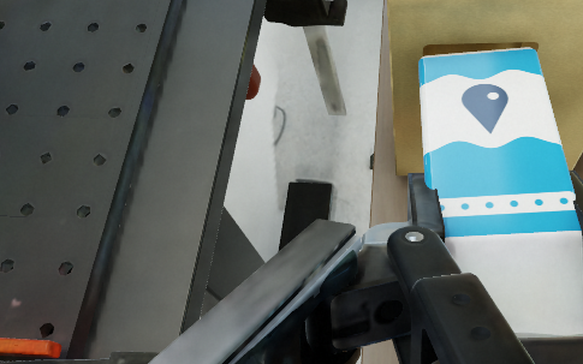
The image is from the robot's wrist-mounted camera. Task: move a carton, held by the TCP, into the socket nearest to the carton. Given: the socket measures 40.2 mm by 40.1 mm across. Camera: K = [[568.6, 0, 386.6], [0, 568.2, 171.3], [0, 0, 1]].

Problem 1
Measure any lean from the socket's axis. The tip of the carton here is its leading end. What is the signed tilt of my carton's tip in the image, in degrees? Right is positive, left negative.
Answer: -2°
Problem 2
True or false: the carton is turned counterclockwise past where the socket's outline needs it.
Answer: True
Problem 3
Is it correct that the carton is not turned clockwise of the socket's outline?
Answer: Yes
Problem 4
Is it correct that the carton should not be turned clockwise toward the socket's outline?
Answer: No
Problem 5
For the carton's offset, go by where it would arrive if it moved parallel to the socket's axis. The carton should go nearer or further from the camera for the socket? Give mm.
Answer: Further, 4.6 mm.
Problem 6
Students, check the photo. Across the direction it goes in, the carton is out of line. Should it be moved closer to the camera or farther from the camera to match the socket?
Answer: Farther
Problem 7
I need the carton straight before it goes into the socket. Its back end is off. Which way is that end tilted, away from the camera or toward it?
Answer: Toward the camera.
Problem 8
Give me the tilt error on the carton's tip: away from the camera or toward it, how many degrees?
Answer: Away from the camera, 15°
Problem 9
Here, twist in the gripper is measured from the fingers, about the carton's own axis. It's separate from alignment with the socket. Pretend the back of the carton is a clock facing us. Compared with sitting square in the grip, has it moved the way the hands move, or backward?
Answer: It has moved backward, 6°.
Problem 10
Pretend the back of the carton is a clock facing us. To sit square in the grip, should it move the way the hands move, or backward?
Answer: It should move the way the hands move, 6°.
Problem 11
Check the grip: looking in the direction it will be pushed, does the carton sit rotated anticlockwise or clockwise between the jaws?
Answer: It sits rotated anticlockwise between the jaws.
